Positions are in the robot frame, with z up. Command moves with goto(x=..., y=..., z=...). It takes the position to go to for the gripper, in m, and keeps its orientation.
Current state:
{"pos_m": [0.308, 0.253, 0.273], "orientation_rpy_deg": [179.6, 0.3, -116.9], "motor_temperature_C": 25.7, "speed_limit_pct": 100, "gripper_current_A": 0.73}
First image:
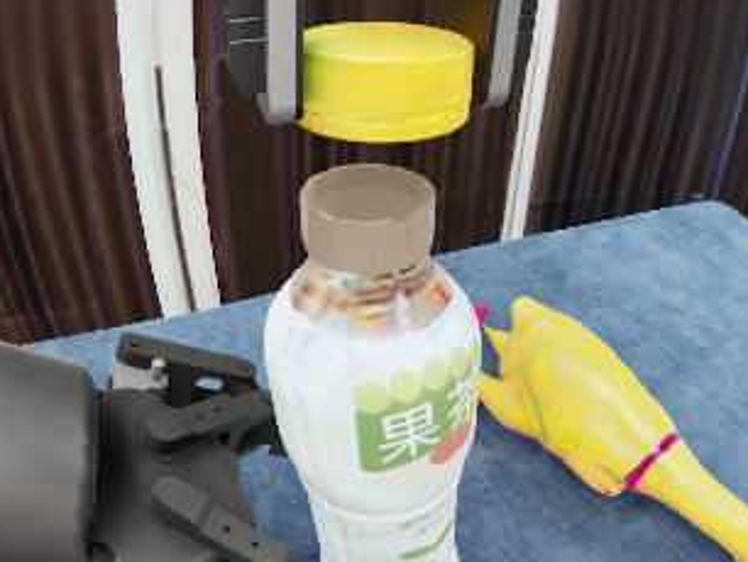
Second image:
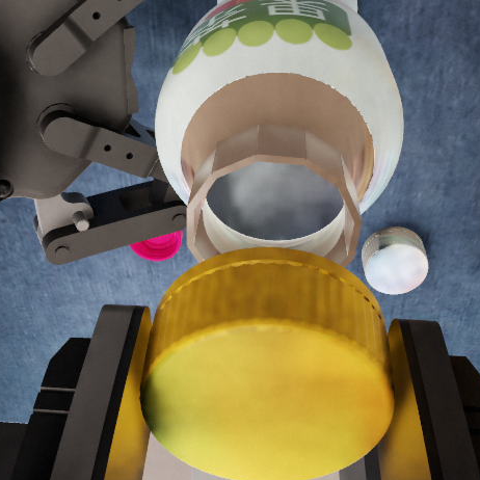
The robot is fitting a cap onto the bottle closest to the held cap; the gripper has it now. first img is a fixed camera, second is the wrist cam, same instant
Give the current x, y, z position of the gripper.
[0.308, 0.253, 0.273]

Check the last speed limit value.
100%
